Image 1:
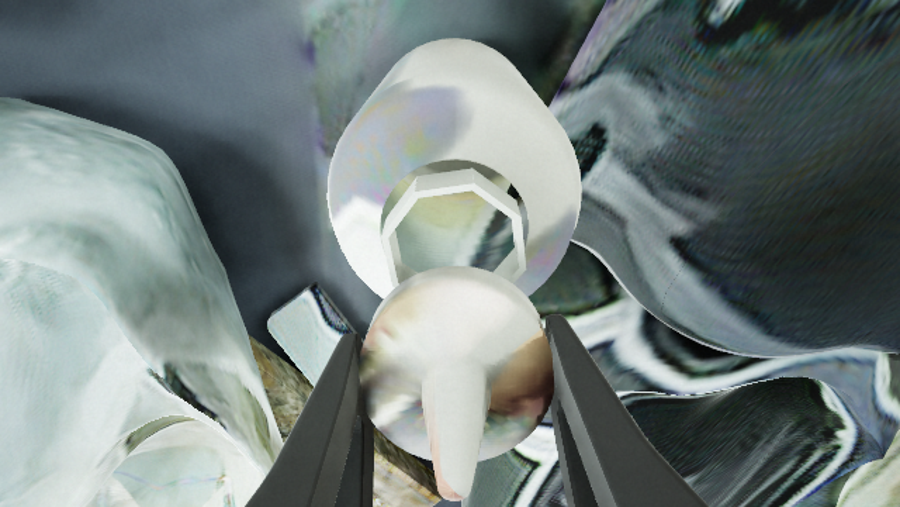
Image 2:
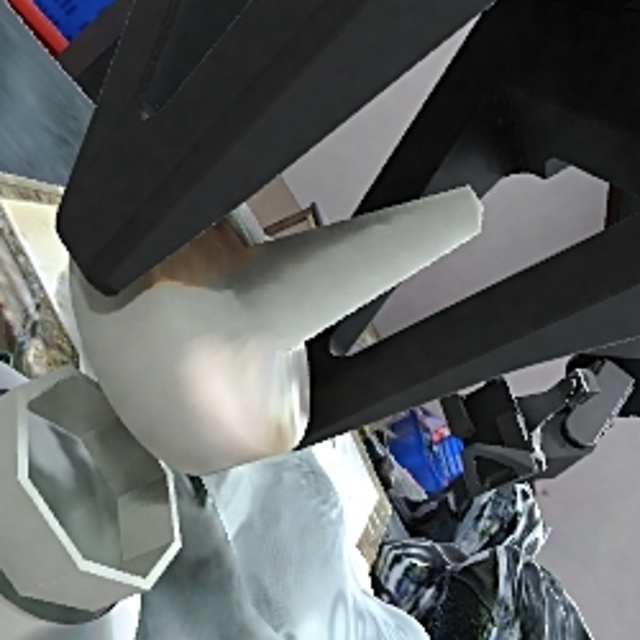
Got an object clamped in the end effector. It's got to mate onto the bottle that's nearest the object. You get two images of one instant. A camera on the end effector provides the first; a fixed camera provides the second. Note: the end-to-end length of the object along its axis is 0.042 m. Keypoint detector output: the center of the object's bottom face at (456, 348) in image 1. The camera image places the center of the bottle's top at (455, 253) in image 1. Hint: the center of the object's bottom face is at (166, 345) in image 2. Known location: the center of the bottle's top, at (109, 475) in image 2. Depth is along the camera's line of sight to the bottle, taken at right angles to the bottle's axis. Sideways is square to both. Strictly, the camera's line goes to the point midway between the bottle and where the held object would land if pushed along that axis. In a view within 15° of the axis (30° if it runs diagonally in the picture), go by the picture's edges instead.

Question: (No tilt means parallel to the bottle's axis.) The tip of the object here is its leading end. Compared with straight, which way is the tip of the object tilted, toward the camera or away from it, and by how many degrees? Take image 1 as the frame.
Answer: Away from the camera, 8°
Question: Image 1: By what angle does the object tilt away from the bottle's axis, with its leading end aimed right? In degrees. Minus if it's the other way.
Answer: 1
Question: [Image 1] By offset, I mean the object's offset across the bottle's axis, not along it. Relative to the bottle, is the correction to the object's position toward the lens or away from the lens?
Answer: Toward the lens
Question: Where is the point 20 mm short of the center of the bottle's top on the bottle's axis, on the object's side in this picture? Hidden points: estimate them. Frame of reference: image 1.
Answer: (456, 302)
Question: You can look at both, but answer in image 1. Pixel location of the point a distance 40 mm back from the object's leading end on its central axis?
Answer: (454, 483)
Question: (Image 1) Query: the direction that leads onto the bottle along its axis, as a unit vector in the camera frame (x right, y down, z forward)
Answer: [0.00, -0.44, 0.90]
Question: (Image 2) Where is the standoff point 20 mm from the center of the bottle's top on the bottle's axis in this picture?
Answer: (235, 411)
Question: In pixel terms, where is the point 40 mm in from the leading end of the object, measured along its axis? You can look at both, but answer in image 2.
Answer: (466, 212)
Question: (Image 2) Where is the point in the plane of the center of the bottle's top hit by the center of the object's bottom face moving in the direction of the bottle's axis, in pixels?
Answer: (111, 378)
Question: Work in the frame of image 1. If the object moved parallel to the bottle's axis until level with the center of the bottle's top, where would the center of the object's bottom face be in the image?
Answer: (455, 321)
